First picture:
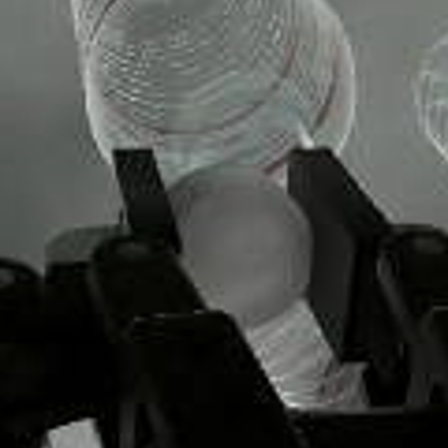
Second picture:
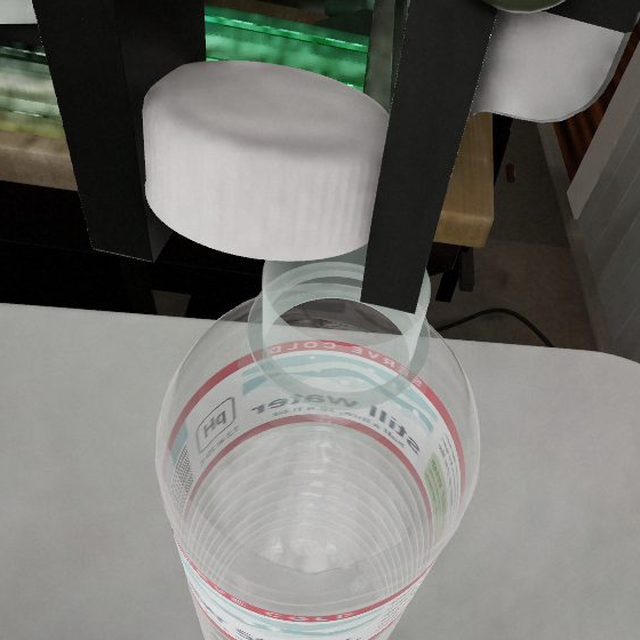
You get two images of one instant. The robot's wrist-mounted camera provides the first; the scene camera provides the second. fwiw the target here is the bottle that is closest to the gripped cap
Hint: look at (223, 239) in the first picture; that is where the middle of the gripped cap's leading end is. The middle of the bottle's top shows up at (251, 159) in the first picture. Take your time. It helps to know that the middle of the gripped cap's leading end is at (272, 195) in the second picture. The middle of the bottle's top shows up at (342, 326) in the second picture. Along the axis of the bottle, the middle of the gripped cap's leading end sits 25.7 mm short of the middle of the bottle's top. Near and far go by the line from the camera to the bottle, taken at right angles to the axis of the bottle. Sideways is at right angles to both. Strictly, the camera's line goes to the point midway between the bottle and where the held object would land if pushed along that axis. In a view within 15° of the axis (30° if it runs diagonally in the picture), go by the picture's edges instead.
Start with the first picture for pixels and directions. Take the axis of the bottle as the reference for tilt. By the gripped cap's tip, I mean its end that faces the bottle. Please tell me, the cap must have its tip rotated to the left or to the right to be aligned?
To the right.
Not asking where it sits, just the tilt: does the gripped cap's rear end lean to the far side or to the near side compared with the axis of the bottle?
near side
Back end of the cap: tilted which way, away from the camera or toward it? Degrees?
Toward the camera, 11°
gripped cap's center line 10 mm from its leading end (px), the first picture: (235, 258)
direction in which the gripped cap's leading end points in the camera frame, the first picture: [-0.07, -0.24, 0.97]
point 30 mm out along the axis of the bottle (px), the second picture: (366, 172)
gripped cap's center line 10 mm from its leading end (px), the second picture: (277, 113)
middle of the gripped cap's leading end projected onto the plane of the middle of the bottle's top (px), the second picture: (270, 326)
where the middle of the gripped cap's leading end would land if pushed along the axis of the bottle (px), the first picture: (199, 173)
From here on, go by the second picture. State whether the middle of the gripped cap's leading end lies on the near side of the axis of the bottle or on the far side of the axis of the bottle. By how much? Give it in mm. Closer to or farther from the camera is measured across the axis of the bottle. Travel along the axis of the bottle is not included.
near side, 1.1 mm
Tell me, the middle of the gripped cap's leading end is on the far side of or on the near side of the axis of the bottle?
near side
